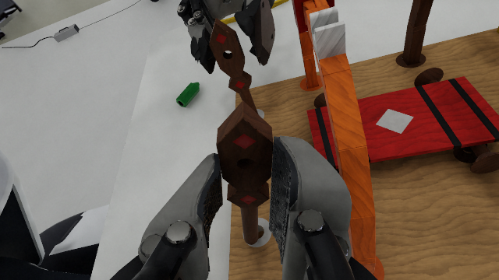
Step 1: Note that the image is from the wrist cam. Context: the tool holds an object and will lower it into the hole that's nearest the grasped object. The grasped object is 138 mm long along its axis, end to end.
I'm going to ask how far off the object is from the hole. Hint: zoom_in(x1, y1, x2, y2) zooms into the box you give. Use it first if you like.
zoom_in(200, 180, 300, 280)
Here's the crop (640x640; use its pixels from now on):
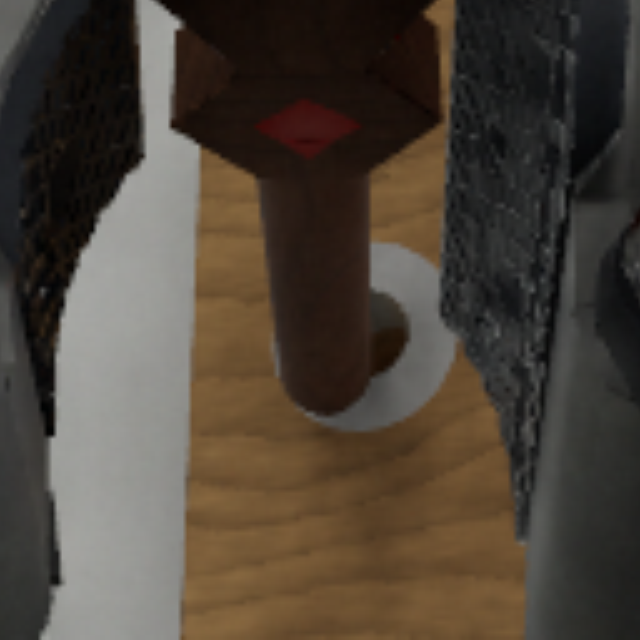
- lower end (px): [325, 380]
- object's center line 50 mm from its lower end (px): [314, 196]
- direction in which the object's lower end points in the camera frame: [0.03, 0.65, 0.76]
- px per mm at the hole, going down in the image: 7.8
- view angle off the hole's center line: 26°
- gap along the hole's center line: 3 mm
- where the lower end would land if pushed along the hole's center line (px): [333, 390]

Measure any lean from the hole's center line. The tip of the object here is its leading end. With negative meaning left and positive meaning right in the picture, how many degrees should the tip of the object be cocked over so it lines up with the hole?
15°

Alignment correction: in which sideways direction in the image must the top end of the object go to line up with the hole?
Left

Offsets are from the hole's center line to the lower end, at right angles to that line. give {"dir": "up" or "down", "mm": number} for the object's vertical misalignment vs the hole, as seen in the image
{"dir": "down", "mm": 7}

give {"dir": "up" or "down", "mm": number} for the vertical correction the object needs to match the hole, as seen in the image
{"dir": "up", "mm": 7}
